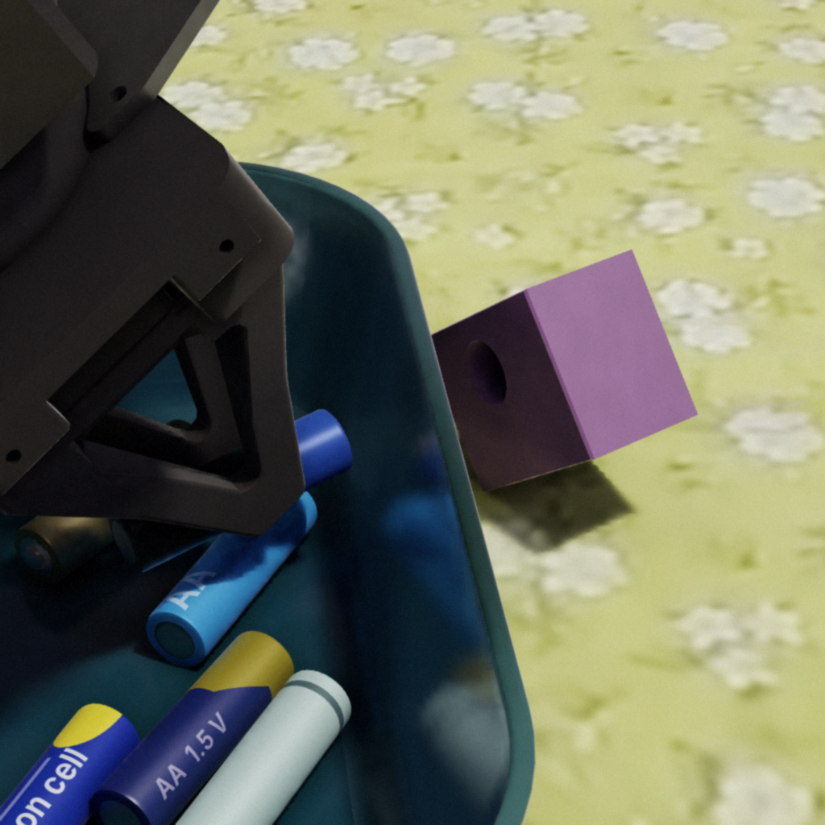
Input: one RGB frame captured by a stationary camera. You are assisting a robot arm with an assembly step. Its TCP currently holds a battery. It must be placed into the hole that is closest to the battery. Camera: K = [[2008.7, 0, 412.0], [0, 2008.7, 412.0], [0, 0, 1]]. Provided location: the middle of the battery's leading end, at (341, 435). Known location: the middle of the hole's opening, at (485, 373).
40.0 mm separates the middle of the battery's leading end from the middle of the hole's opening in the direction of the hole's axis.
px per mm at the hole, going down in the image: 4.6
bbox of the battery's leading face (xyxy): [324, 407, 358, 463]
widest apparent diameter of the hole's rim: 69 px
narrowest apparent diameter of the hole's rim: 34 px
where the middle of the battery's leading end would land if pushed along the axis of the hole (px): (499, 373)
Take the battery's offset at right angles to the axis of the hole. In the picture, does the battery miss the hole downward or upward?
It misses downward in the picture.
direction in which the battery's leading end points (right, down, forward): [0.83, -0.41, 0.39]
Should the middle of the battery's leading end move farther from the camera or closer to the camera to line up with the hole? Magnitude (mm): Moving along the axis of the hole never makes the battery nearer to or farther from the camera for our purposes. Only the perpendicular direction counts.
farther, 6 mm
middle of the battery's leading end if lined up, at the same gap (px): (329, 435)
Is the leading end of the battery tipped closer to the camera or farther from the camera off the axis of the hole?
closer
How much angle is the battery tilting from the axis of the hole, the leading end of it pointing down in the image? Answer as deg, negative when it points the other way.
-4.1
